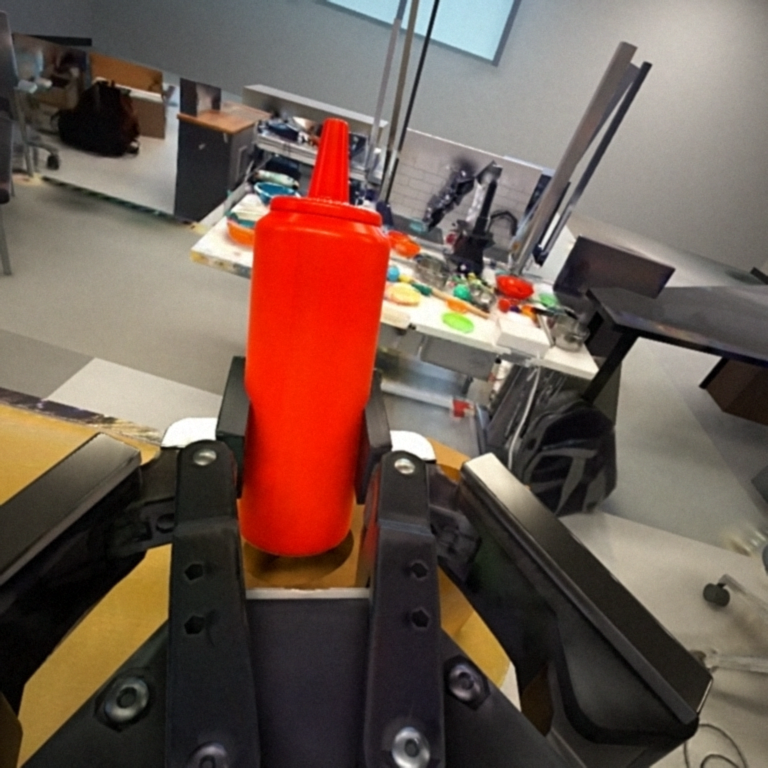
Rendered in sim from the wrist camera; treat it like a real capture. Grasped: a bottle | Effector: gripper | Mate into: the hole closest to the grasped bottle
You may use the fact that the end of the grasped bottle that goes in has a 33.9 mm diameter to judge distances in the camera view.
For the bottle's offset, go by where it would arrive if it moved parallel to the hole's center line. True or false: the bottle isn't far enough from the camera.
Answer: True
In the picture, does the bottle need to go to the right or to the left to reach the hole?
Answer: It needs to go to the right.
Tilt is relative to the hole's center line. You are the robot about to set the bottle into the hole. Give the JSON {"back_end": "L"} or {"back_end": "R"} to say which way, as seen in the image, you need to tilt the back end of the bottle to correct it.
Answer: {"back_end": "L"}
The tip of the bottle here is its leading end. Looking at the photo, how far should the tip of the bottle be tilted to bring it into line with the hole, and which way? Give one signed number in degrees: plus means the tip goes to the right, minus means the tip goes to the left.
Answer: 11°
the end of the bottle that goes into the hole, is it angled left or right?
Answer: left
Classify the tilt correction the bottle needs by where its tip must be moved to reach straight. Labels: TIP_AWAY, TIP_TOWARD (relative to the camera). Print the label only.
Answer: TIP_AWAY
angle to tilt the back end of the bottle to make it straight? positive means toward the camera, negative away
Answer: +2°
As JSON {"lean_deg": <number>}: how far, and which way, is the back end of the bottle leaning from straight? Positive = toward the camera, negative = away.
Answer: {"lean_deg": -2}
